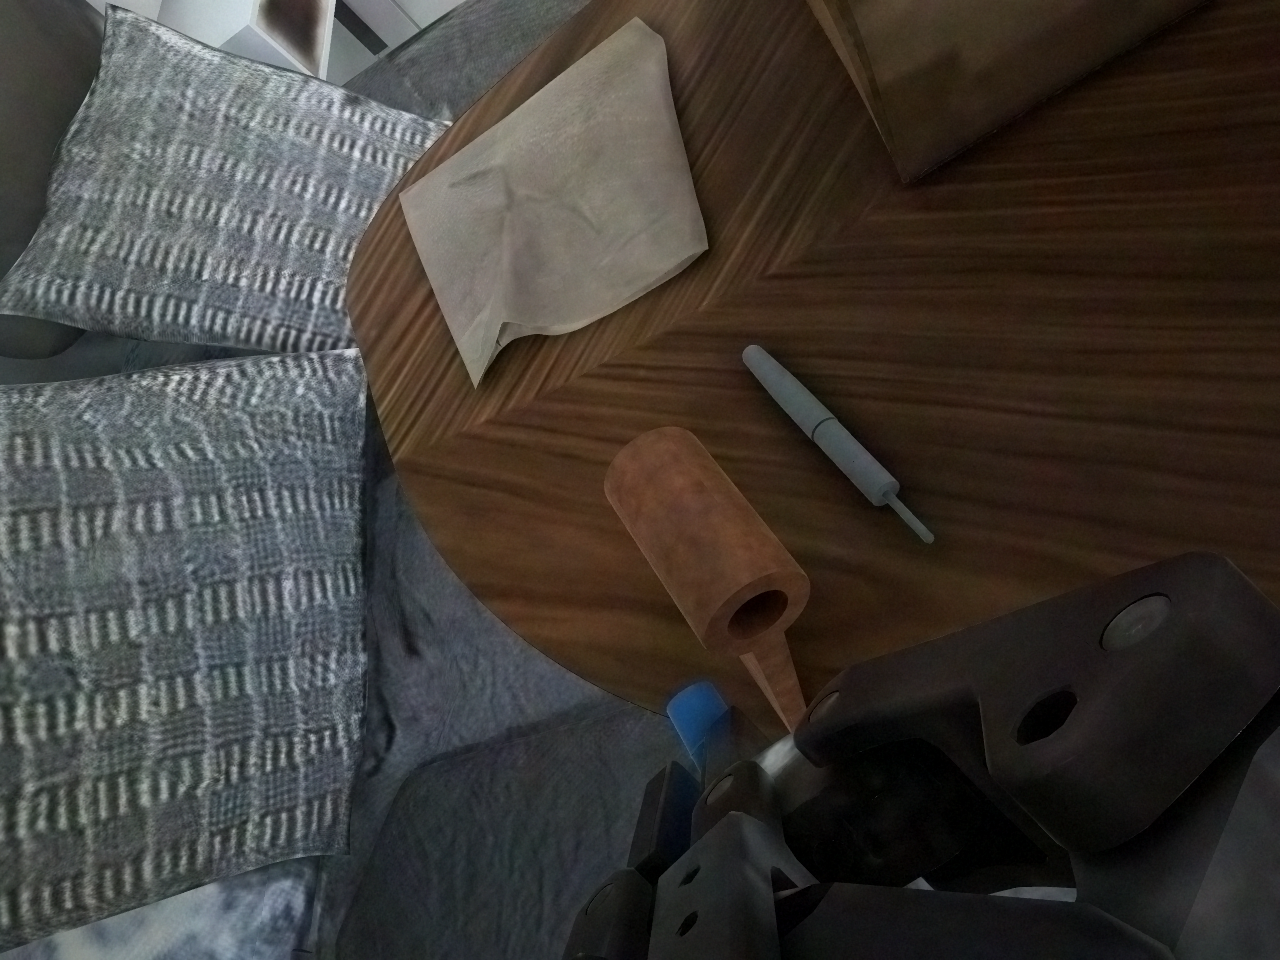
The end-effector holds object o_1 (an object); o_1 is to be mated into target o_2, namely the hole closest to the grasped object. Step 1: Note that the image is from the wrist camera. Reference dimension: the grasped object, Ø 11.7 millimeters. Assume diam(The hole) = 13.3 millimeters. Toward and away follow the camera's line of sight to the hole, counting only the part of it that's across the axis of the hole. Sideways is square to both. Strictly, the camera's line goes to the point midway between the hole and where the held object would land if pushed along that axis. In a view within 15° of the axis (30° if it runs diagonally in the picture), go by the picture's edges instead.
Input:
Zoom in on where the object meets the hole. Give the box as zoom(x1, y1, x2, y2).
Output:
zoom(480, 420, 850, 790)
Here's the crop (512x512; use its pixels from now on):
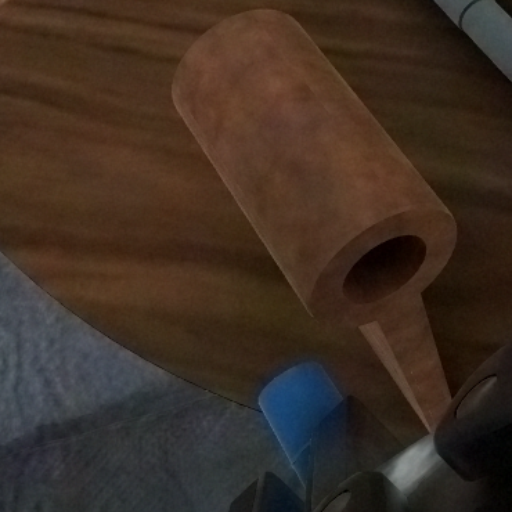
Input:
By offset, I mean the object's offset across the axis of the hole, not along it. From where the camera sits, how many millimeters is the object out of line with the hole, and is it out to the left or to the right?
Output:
20 mm, to the left
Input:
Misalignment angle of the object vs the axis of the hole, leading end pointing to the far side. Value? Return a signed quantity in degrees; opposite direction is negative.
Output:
-7
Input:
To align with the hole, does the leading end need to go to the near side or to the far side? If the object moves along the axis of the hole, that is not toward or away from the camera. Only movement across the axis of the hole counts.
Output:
Near side
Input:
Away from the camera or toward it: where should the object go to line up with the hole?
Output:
Toward it
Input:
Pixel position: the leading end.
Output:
(289, 383)
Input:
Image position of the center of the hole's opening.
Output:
(384, 270)
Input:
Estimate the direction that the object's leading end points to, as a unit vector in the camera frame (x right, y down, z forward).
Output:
[-0.47, -0.69, 0.55]
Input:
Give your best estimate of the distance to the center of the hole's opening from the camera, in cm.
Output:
17.5 cm
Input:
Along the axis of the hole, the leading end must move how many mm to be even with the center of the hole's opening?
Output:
2 mm
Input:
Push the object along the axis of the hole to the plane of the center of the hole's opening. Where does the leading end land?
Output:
(282, 372)
